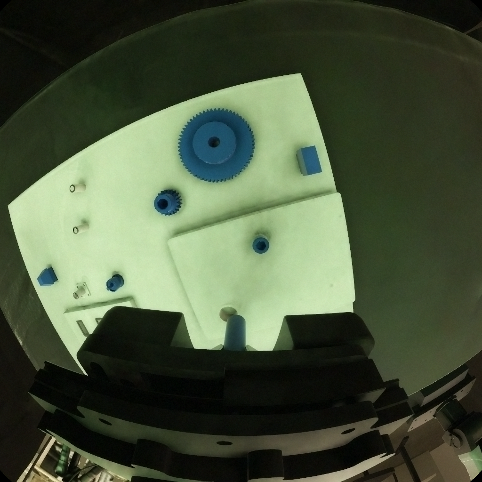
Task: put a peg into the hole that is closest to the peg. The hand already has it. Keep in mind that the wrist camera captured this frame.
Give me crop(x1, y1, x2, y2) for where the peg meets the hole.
crop(190, 270, 290, 370)
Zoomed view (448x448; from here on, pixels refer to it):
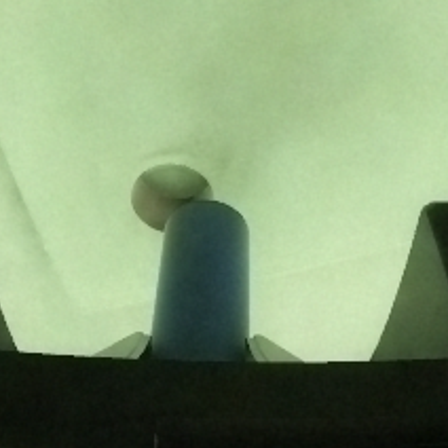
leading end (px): [206, 234]
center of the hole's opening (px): [172, 199]
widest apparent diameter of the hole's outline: 83 px
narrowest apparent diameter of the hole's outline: 68 px
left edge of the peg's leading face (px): [164, 229]
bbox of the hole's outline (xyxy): [131, 164, 213, 232]
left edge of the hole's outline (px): [130, 195]
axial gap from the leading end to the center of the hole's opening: 17 mm
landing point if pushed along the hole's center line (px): [209, 186]

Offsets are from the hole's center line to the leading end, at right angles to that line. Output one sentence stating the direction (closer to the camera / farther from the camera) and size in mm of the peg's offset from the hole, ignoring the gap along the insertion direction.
The peg is 4 mm closer to the camera.

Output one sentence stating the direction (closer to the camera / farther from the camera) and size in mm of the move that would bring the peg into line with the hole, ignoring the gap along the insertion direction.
Move it 4 mm farther from the camera.
